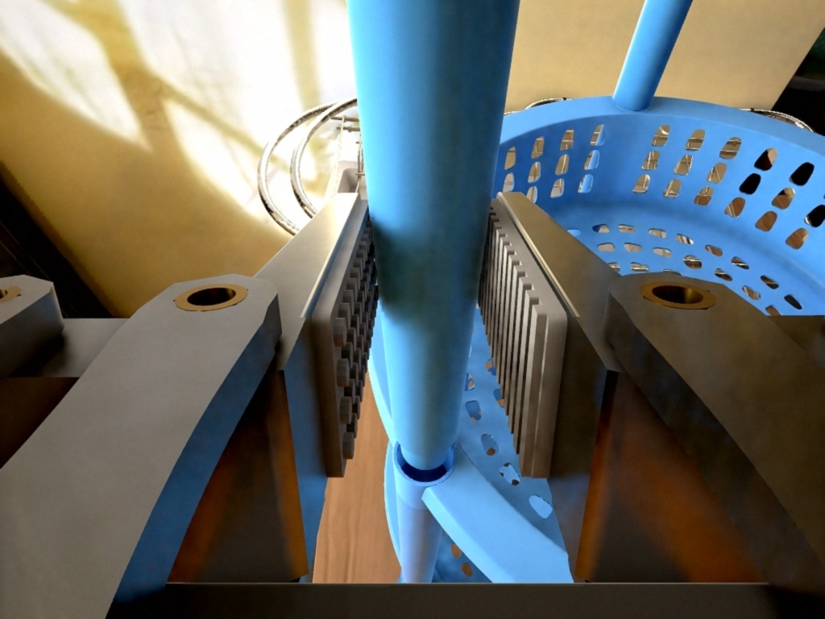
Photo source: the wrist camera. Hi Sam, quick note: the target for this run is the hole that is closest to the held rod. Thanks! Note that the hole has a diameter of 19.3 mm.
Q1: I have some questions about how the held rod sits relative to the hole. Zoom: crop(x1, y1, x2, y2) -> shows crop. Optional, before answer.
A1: crop(350, 350, 500, 500)
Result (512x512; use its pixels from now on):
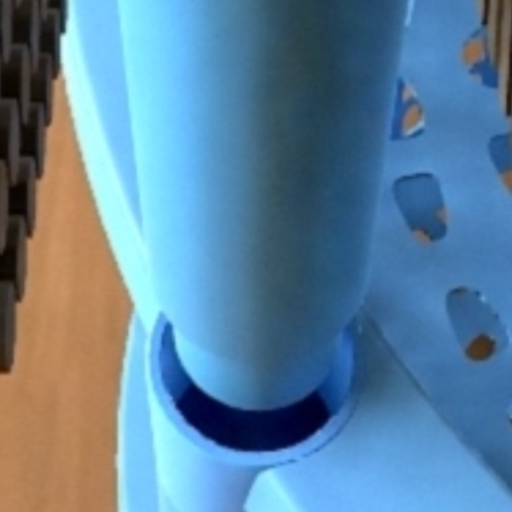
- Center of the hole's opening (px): (257, 356)
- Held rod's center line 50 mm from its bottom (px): (261, 94)
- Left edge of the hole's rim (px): (162, 349)
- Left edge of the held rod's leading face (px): (174, 324)
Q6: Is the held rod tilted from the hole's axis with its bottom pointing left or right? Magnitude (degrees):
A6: Right, 1°
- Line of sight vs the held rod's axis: 22°
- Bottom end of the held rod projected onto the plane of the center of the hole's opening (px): (257, 335)
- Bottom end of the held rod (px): (257, 330)
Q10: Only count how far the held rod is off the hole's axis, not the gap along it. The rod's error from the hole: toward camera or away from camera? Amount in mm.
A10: Away from camera, 2.3 mm.
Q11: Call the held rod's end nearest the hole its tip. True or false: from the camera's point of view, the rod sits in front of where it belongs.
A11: False
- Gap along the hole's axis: 1.4 mm
